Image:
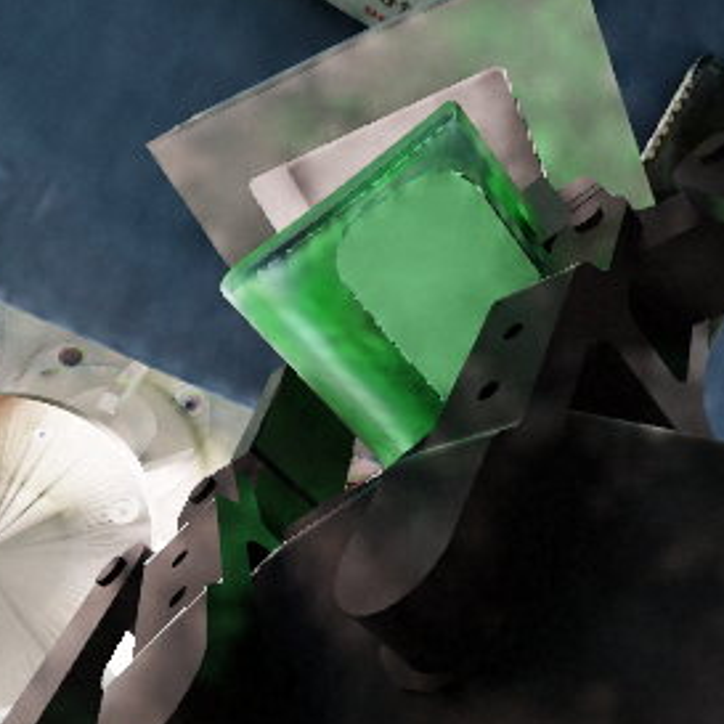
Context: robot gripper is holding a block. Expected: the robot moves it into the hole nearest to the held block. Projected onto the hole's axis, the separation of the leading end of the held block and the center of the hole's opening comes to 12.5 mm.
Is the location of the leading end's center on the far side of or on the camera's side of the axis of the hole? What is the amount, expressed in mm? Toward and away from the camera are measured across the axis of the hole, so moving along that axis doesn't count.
5.5 mm to the far side
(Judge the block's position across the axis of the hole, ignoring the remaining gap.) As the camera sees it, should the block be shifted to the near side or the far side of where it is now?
the near side
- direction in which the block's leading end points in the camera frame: [-0.01, -0.36, 0.93]
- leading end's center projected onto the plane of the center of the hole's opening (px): x=434, y=276
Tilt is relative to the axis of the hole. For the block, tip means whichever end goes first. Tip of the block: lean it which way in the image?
Left
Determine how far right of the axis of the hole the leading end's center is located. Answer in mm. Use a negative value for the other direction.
-0.1
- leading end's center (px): x=433, y=298
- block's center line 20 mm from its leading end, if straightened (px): x=431, y=341
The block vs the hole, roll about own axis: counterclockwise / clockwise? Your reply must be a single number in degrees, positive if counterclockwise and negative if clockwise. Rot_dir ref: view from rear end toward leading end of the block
12
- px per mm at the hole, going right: 4.0
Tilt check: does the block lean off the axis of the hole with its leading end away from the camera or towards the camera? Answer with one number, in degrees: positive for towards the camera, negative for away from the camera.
-7
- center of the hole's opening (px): x=436, y=256
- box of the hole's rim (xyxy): [246, 62, 603, 406]
